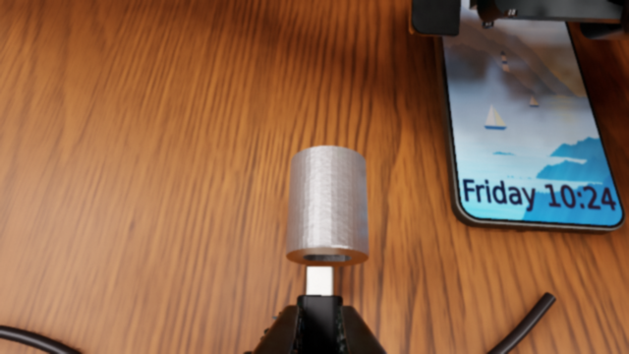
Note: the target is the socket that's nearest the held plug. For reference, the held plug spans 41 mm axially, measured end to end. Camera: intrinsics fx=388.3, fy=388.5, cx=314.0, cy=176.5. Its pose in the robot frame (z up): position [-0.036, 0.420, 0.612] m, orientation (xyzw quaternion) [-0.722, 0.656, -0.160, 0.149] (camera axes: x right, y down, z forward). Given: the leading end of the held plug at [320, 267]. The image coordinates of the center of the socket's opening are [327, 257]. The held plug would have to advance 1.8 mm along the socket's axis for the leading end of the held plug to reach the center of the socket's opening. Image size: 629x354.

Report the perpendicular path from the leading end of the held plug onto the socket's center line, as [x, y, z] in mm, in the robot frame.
[0.1, -1.6, 3.4]
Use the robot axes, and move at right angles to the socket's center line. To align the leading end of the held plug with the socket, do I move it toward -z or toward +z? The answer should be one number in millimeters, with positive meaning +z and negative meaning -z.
+3.4
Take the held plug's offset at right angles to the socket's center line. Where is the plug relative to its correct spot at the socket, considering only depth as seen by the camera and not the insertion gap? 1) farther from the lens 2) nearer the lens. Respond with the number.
1
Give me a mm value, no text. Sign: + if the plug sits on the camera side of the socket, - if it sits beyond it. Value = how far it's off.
-3.3
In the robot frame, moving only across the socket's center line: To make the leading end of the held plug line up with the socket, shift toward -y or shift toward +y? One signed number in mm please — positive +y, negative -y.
-1.6
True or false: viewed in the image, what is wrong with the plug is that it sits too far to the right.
False
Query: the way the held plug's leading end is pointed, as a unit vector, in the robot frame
[1.00, 0.07, 0.03]
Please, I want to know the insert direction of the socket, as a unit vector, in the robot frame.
[1.00, 0.06, 0.00]
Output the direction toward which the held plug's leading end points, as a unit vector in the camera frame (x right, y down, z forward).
[0.02, -0.92, 0.40]
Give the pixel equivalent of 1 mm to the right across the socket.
3.8
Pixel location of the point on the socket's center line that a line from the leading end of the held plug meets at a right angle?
[327, 264]
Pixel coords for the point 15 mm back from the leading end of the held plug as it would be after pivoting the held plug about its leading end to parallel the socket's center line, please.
[319, 327]
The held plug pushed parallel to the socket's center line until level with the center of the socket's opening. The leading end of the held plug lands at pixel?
[320, 260]
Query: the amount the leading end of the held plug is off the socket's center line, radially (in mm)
3.8 mm
